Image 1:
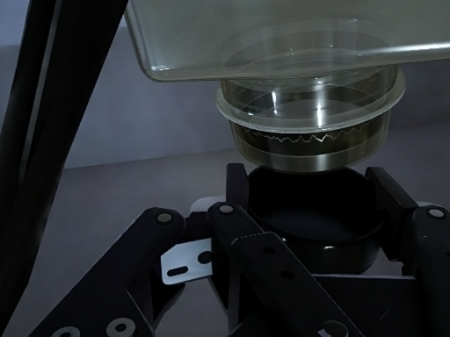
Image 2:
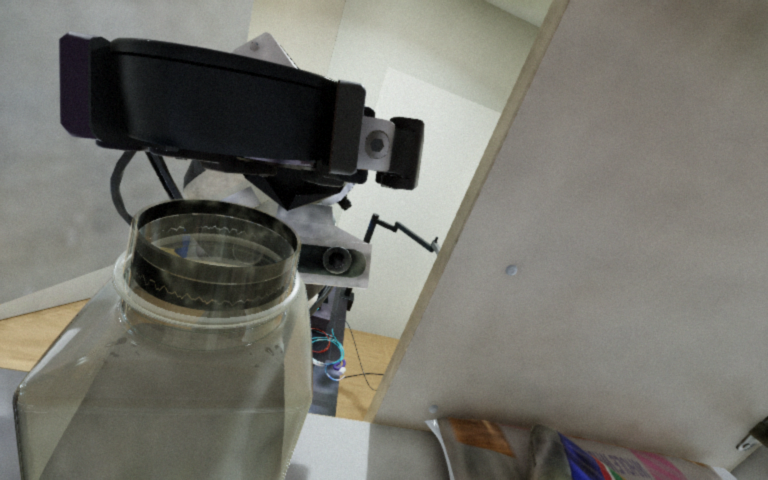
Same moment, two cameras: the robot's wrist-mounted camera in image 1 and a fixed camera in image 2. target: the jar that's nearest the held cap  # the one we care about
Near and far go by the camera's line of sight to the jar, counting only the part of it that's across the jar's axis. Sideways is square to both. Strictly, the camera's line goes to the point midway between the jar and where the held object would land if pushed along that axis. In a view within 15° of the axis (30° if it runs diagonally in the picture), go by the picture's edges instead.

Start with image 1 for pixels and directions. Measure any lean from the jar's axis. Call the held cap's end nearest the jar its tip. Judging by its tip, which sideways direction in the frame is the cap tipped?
Right

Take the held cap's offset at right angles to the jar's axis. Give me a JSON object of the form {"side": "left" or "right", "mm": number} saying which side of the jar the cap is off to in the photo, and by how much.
{"side": "right", "mm": 0.9}

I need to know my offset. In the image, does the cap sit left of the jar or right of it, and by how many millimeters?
Right of it, 0.9 mm

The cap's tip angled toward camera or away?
away

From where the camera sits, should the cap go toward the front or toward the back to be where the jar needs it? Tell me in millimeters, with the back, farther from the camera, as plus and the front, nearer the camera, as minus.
-2.7 mm
